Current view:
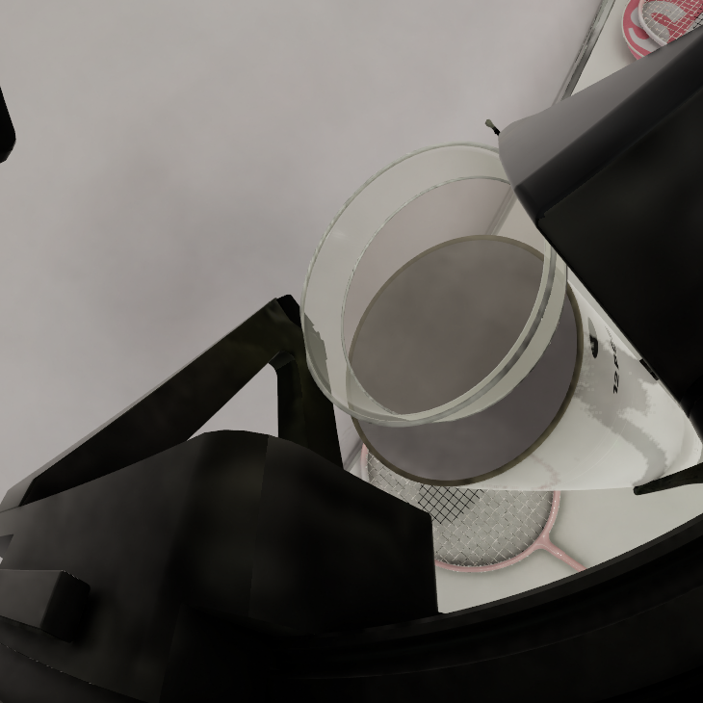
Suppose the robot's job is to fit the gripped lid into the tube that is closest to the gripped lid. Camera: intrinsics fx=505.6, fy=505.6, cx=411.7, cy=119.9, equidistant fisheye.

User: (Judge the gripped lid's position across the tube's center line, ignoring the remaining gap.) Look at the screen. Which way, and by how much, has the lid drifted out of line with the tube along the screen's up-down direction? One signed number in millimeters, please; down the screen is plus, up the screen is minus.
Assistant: -11.4 mm
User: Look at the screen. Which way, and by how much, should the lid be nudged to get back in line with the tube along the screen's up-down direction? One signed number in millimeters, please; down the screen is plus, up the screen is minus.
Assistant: +11.4 mm
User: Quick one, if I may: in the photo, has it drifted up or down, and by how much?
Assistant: Up, 11.4 mm
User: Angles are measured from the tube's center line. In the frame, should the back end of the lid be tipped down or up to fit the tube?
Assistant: up
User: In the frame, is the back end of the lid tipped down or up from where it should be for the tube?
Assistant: down
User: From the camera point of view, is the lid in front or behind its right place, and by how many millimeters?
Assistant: Behind, 4.0 mm
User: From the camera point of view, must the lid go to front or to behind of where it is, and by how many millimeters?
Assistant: To front, 4.0 mm
